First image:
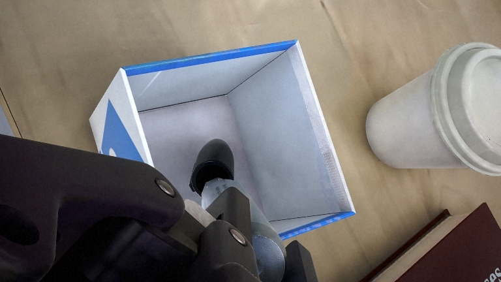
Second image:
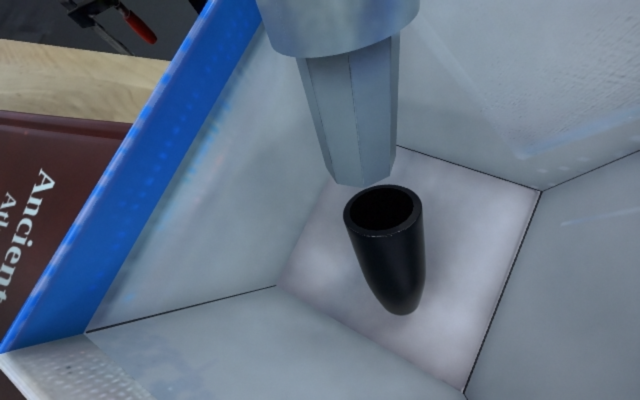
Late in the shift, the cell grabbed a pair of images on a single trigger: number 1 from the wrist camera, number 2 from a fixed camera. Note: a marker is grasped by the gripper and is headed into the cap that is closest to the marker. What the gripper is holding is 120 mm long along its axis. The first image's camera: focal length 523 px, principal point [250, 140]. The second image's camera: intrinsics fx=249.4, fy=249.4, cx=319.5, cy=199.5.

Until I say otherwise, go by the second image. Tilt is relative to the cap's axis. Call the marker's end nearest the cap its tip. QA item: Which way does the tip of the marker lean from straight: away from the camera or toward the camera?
The tip leans 15° away from the camera.
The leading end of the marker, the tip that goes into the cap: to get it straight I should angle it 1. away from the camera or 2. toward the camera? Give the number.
2
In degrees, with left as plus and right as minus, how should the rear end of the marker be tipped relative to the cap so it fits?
+5°
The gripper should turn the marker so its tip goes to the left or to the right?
So the tip goes to the right.
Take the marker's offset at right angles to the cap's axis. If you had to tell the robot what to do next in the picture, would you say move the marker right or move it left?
I'd say move it right.
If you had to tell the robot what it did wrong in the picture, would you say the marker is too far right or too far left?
I'd say it's too far left.
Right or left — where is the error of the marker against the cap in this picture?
Left
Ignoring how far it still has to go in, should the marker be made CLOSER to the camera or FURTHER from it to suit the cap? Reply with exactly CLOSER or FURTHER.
FURTHER
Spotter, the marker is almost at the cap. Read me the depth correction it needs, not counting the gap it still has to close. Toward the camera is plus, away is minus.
-3 mm
